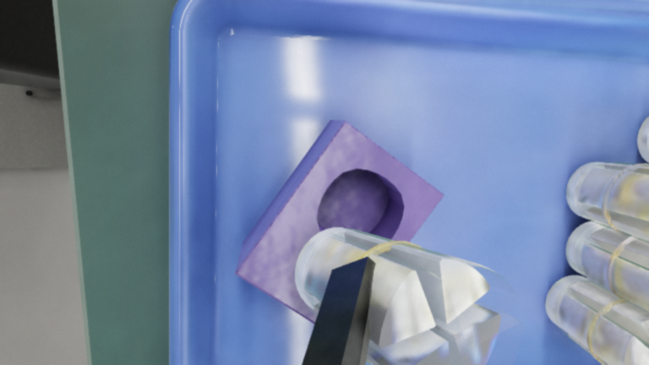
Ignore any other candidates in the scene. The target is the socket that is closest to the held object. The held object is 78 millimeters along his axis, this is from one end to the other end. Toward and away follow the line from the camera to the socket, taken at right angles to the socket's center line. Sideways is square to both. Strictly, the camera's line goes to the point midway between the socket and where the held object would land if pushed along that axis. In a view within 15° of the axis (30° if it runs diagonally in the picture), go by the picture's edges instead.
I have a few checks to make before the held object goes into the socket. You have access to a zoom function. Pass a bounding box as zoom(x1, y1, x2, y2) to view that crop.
zoom(230, 20, 540, 330)
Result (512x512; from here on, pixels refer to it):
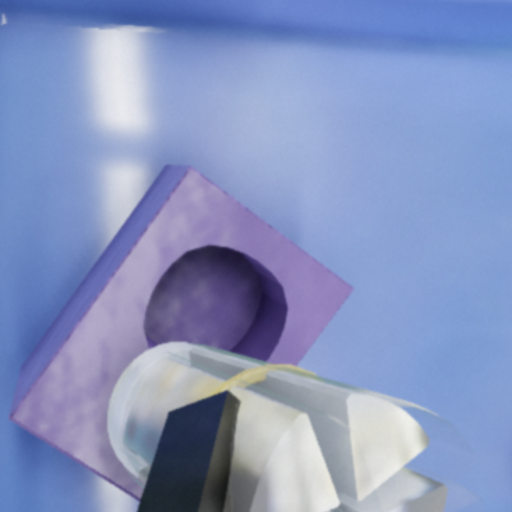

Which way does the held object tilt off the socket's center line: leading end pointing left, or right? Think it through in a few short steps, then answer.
Leading end at (170, 410)
50 mm back along its center line: (289, 476)
If it were straight, that would be at (206, 501)
The difference has a component of 83.7 px right
At about 5.19 px/mm, that's 83.7 / 5.19 = 16.1 mm
Its rear end leans asin(16.1 / 50) = 19° that way, so its leading end points left
Answer: Left

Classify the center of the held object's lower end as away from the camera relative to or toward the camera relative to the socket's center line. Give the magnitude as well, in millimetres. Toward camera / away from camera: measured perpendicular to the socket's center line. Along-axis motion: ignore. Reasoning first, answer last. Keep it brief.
Leading end at (170, 410), socket at (216, 317)
Gap along the axis ≈ 21.8 mm
Pushed straight in, it lands at (159, 384)
Its miss has a component of 27.2 px away from the camera
Scale that way ≈ 3.32 px/mm
Offset = 27.2 / 3.32 = 8.2 mm
Answer: Away, 8.2 mm
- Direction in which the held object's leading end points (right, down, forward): [-0.45, -0.08, 0.89]
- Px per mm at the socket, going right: 3.5
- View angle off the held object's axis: 32°
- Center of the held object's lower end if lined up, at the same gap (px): (233, 336)
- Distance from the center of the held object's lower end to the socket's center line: 25.3 mm
